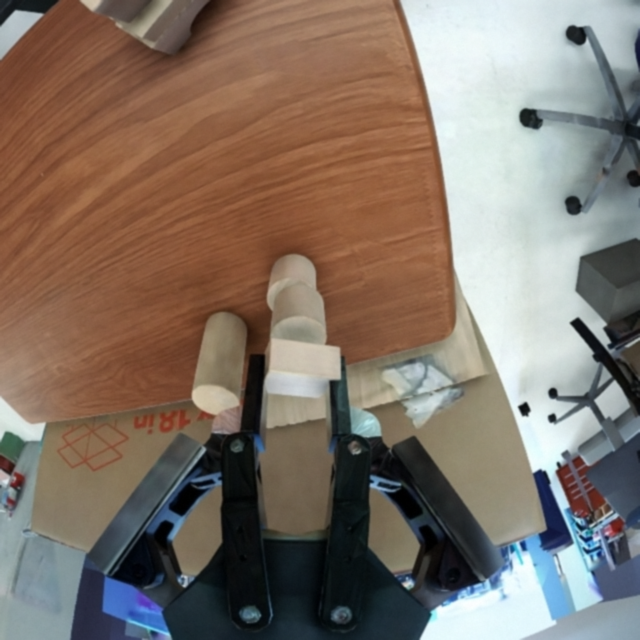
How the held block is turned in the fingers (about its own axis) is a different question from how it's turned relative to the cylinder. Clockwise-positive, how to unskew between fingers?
-15°

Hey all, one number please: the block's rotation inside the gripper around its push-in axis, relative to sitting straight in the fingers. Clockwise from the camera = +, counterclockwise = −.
15°

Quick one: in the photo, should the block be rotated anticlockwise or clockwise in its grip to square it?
It should be rotated anticlockwise in its grip.

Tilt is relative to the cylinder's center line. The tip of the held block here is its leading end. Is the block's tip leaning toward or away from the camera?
It's leaning toward the camera.

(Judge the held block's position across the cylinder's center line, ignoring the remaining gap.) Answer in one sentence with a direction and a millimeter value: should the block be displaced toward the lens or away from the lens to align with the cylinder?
It should be displaced 6.9 mm away from the lens.
